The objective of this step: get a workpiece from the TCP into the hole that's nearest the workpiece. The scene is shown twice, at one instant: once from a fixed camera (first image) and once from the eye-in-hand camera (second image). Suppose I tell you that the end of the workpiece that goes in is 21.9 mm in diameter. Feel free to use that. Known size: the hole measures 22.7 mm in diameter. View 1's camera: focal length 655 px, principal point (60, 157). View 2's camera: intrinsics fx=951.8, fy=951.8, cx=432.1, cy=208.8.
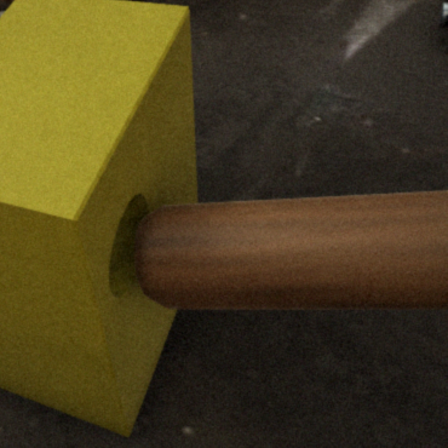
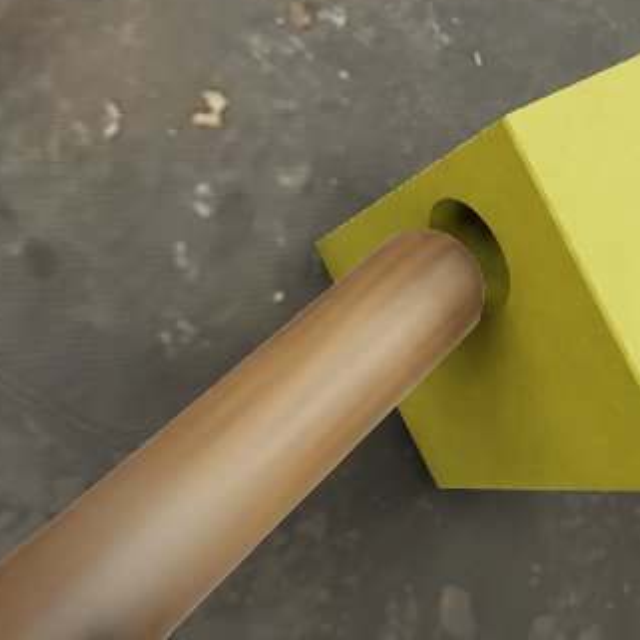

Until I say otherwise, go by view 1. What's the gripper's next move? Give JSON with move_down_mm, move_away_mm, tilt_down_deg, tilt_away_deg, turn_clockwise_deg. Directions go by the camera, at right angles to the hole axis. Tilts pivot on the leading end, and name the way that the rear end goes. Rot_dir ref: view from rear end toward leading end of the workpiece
{"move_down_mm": -1.5, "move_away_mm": -3.0, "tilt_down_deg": 15, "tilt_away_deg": 4, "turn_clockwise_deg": 0}
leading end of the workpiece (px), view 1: (145, 257)
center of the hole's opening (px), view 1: (129, 245)
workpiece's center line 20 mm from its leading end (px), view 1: (239, 254)
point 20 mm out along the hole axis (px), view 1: (221, 269)
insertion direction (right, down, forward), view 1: [-0.89, -0.19, 0.41]
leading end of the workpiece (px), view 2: (446, 268)
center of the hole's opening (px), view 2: (467, 256)
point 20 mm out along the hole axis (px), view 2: (378, 303)
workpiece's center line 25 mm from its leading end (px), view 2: (359, 347)
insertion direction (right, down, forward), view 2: [0.78, -0.38, 0.50]
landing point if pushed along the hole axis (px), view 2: (460, 261)
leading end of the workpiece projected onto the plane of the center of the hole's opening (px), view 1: (131, 253)
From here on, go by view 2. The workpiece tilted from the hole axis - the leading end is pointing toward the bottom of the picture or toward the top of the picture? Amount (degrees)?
10.9° up
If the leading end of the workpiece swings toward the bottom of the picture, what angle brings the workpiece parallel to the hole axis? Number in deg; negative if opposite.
10.9
